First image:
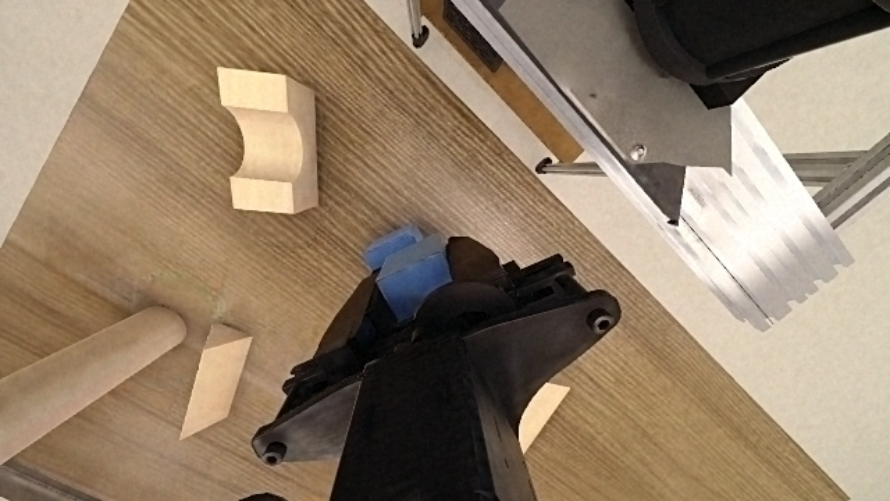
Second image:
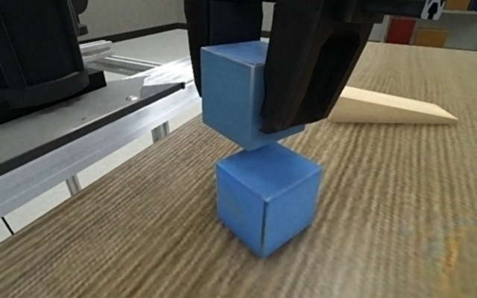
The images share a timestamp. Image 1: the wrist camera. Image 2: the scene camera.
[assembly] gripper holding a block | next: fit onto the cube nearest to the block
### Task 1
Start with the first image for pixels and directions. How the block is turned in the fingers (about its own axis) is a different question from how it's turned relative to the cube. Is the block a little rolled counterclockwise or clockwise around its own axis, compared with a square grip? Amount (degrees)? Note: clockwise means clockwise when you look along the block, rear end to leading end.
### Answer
0.4° counterclockwise
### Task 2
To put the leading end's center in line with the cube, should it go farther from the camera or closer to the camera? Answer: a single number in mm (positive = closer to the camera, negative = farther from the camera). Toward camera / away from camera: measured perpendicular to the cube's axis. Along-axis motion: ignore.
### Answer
-5.4
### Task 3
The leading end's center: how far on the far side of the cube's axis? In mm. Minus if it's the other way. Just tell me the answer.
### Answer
-5.4
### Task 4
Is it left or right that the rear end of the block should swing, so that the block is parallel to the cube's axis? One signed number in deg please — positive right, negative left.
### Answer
-0.7
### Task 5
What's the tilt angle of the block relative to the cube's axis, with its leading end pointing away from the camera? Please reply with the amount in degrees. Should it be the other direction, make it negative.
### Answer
-1.5
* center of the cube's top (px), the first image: (400, 267)
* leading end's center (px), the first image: (425, 269)
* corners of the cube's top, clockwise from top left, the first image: (361, 254), (411, 230), (437, 280), (389, 302)
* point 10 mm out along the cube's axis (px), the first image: (397, 274)
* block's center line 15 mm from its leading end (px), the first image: (424, 282)
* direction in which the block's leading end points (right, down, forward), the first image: [-0.04, -0.31, 0.95]
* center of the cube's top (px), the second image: (268, 164)
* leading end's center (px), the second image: (252, 126)
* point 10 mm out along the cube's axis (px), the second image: (269, 141)
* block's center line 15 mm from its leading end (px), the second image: (255, 90)
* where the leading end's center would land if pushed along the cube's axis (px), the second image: (252, 146)
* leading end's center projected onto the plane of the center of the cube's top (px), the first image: (426, 263)
